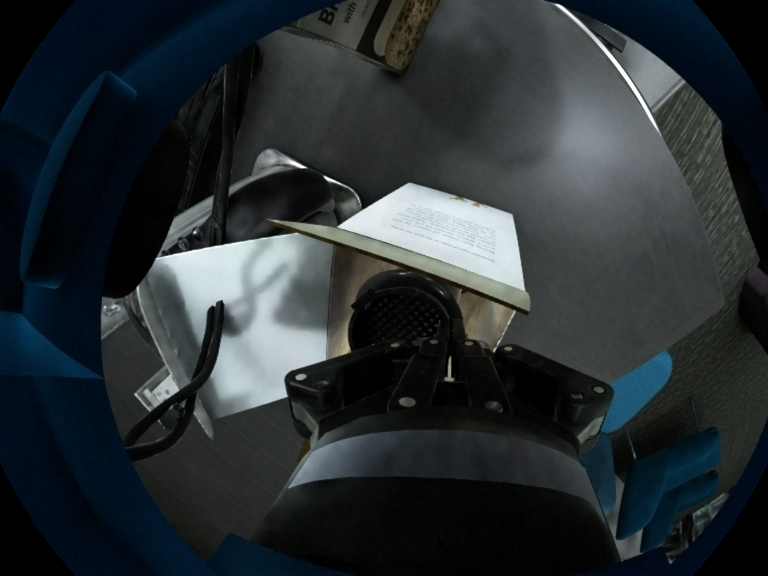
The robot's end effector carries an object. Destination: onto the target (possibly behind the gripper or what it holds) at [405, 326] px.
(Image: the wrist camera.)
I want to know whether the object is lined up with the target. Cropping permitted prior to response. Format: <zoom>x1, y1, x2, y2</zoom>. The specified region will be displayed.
<zoom>300, 200, 490, 390</zoom>
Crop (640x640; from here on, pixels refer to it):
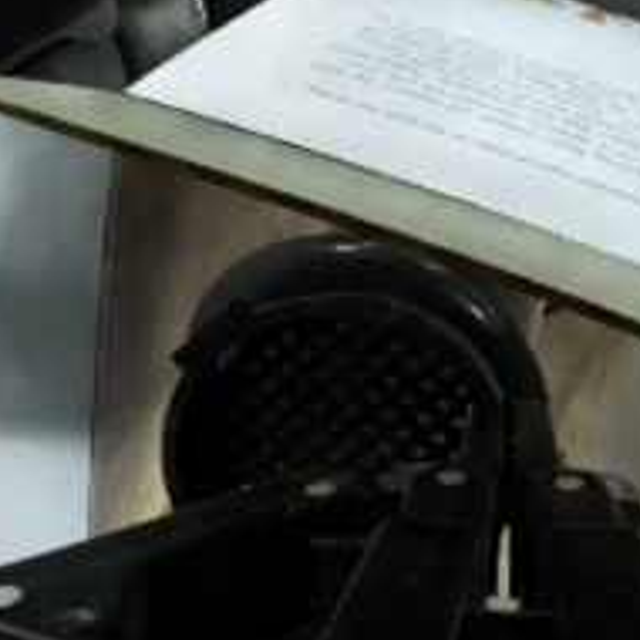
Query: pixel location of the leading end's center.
x=352, y=439
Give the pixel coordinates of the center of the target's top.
x=356, y=425
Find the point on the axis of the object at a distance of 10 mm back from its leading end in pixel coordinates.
x=337, y=460
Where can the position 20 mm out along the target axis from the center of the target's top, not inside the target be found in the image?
x=326, y=484
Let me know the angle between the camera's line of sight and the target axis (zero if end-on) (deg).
41°
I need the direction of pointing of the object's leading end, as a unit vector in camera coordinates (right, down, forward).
[0.35, -0.27, 0.90]
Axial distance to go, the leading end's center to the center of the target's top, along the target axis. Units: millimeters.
11.9 mm
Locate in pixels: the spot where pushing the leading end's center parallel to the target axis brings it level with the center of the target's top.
x=369, y=405
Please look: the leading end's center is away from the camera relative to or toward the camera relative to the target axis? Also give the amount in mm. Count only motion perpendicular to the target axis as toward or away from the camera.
Toward, 6.7 mm
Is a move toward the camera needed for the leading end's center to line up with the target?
No
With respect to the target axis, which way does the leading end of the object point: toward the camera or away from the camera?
Away
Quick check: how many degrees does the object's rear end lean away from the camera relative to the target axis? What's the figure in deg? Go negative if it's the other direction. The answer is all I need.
-13
